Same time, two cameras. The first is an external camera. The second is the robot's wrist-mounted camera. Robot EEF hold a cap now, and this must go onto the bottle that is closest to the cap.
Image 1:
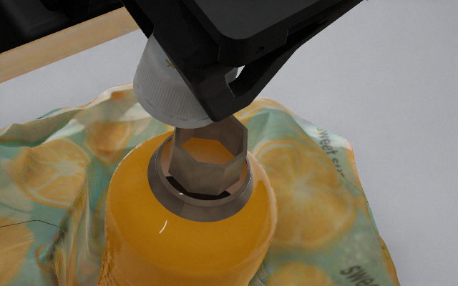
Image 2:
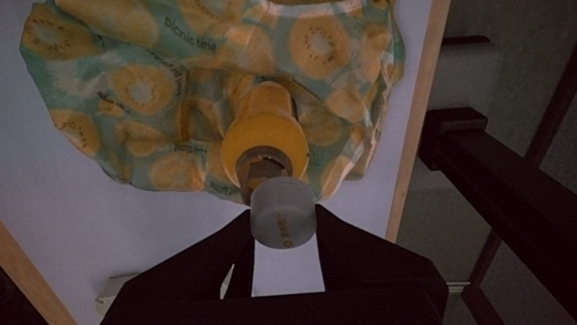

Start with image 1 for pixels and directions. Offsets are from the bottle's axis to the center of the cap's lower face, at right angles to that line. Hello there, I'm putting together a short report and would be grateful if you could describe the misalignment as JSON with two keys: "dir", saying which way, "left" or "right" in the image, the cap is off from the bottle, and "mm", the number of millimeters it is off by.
{"dir": "left", "mm": 13.7}
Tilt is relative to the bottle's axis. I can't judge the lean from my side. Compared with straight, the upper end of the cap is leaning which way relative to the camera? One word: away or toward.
away
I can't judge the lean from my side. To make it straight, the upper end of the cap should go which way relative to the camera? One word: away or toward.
toward
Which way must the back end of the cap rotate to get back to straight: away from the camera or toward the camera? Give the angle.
Toward the camera, 5.6°
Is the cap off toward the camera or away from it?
away
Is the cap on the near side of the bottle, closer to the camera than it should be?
No
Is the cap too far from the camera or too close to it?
Too far from the camera, by 2.5 mm.
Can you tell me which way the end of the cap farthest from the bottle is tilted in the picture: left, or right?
Right
